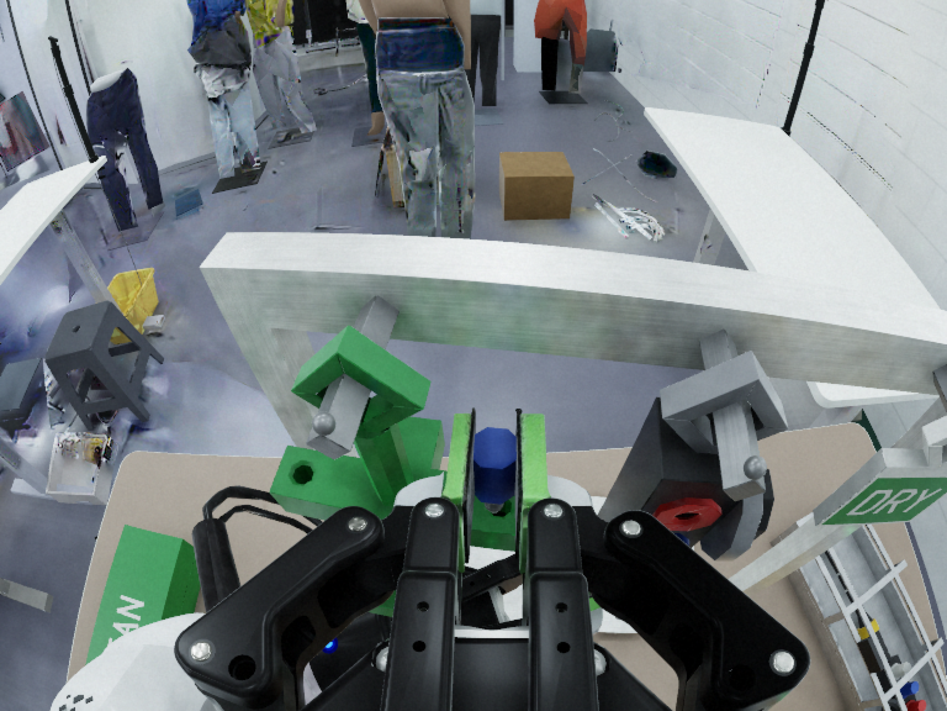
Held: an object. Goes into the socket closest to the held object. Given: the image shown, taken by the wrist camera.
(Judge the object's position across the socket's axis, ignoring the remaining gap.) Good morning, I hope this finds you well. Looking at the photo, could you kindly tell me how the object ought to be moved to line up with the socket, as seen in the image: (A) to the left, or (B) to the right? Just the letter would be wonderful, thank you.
B
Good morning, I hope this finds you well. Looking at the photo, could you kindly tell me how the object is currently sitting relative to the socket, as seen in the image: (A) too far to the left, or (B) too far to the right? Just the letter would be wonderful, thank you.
A
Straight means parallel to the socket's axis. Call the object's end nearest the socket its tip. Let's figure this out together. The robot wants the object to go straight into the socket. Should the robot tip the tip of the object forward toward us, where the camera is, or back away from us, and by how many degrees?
Back away from us, 7 degrees.
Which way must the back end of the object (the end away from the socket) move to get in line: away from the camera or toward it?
Toward it
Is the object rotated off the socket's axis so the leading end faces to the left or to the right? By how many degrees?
1° right
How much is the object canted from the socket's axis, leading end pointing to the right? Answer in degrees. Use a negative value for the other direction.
1
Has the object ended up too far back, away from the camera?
No
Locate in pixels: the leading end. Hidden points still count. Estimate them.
(494, 509)
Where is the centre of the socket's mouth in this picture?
(500, 504)
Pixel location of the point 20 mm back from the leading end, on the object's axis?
(494, 479)
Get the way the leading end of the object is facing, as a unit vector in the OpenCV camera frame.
[0.03, 0.74, 0.67]
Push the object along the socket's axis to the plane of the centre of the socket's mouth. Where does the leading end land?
(493, 520)
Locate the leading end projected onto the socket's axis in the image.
(500, 492)
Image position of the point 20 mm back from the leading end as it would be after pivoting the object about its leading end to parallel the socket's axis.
(494, 485)
